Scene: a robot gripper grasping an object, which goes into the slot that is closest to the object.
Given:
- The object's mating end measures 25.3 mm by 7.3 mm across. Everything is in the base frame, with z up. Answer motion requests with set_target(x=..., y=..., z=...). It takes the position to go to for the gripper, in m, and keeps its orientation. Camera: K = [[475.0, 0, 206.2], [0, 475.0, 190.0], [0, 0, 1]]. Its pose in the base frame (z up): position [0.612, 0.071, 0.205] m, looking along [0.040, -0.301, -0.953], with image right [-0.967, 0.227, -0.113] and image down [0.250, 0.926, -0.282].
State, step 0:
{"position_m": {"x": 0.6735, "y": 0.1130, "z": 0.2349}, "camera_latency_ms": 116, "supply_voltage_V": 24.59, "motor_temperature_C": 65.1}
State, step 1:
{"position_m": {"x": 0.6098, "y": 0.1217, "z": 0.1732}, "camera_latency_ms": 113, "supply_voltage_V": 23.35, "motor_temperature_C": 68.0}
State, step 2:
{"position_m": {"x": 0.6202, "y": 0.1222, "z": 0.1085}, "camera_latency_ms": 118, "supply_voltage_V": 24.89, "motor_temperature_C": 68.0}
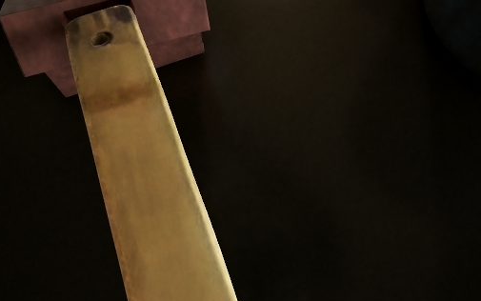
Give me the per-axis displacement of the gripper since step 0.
{"x": -0.0533, "y": 0.0092, "z": -0.1264}
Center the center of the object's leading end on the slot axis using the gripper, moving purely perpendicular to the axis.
set_target(x=0.6203, y=0.1225, z=0.1081)
